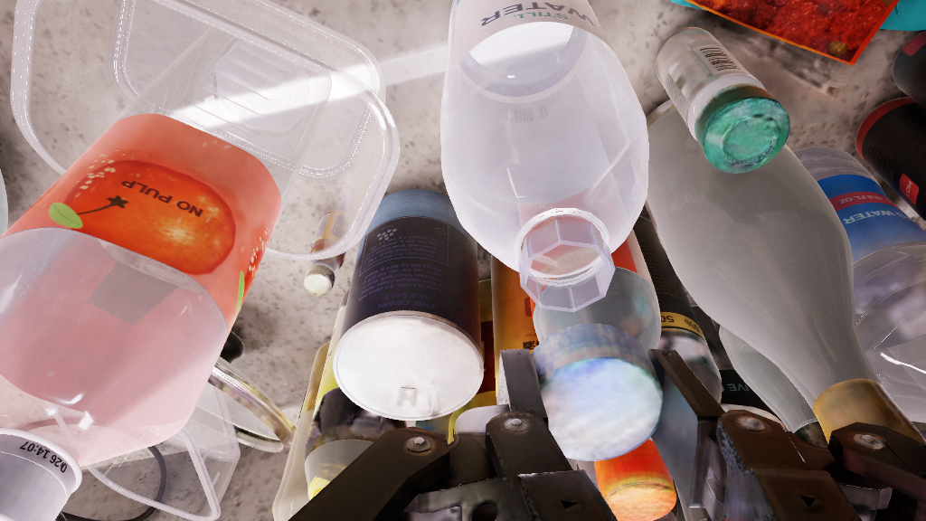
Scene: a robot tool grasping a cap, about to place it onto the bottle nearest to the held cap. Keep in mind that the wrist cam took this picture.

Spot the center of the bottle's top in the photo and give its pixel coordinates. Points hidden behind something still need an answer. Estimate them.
(567, 277)
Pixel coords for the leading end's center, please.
(586, 376)
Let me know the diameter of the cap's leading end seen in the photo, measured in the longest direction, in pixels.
129 px
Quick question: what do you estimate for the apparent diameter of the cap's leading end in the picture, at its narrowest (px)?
101 px
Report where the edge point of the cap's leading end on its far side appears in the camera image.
(596, 424)
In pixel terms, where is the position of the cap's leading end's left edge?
(523, 388)
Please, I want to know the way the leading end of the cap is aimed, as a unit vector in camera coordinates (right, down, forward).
[0.00, -0.46, 0.89]
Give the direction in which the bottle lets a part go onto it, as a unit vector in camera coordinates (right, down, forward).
[0.01, -0.60, 0.80]
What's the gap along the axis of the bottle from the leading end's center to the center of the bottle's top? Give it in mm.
33 mm
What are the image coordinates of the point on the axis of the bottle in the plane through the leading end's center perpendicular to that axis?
(583, 359)
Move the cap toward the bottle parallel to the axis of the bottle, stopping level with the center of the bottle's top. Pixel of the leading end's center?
(570, 293)
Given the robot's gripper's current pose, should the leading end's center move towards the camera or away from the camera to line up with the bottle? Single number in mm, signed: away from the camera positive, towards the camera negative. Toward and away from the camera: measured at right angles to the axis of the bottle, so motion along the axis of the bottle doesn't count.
-6
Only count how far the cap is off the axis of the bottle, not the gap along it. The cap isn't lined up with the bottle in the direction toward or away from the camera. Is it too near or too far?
Too far
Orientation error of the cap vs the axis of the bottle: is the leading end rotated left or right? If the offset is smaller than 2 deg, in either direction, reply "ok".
Left
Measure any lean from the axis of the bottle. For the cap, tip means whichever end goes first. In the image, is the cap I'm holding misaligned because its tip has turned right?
No
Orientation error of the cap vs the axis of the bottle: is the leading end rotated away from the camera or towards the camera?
Away
